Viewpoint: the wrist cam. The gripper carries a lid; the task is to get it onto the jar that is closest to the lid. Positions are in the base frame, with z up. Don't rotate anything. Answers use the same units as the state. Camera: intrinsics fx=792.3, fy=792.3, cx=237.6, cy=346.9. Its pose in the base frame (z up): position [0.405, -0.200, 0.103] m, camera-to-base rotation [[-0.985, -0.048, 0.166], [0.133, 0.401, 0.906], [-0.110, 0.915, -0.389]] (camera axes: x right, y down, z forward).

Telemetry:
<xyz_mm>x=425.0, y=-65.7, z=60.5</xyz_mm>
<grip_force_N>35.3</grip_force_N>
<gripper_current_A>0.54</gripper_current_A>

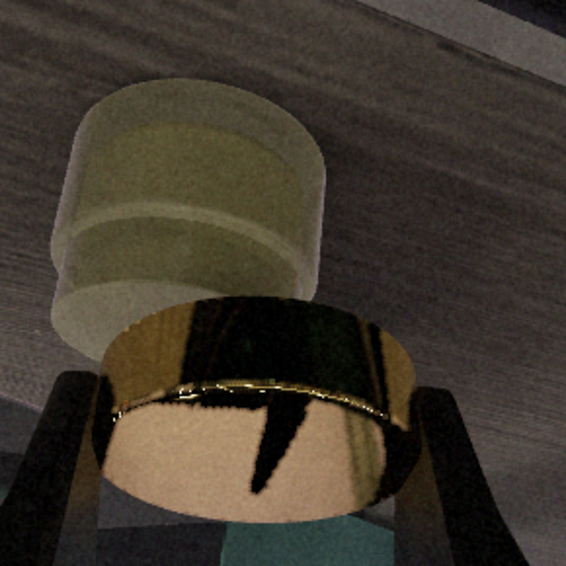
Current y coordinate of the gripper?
-65.7
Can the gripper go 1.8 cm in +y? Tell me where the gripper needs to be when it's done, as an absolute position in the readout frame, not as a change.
x=425.0, y=-47.7, z=60.5
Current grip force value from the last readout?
35.3 N
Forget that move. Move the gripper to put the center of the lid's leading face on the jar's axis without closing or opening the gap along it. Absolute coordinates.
x=443.4, y=-58.4, z=60.5
